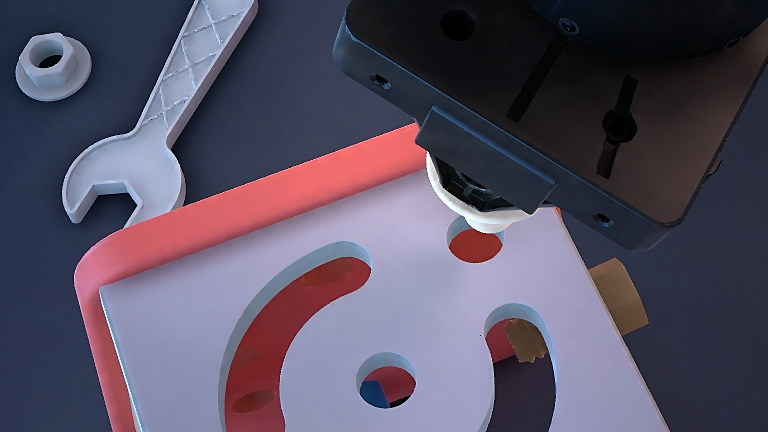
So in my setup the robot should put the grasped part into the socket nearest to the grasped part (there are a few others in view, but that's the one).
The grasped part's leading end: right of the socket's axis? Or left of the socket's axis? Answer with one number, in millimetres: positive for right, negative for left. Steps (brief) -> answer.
Bottom at (488, 213), socket at (475, 237)
Gap along the axis ≈ 18.2 mm
Pushed straight in, it lands at (490, 246)
Its miss has a component of 14.8 px right
Scale that way ≈ 3.75 px/mm
Offset = 14.8 / 3.75 = 3.9 mm
Answer: 3.9
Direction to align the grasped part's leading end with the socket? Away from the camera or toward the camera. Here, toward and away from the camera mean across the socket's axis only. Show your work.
Bottom at (488, 213), socket at (475, 237)
Gap along the axis ≈ 18.2 mm
Pushed straight in, it lands at (490, 246)
Its miss has a component of 9.7 px toward the camera
Scale that way ≈ 3.31 px/mm
Offset = 9.7 / 3.31 = 2.9 mm
Answer: away
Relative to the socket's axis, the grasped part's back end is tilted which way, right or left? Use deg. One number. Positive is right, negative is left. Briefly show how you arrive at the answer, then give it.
Bottom at (488, 213)
10 mm back along its center line: (491, 194)
If it were straight, that would be at (488, 193)
The difference has a component of 3.3 px right
At about 4.02 px/mm, that's 3.3 / 4.02 = 0.8 mm
Its back end leans asin(0.8 / 10) = 5° that way, so its bottom points left
Answer: 5
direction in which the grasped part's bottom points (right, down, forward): [0.00, 0.46, 0.89]
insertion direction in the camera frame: [0.09, 0.48, 0.87]
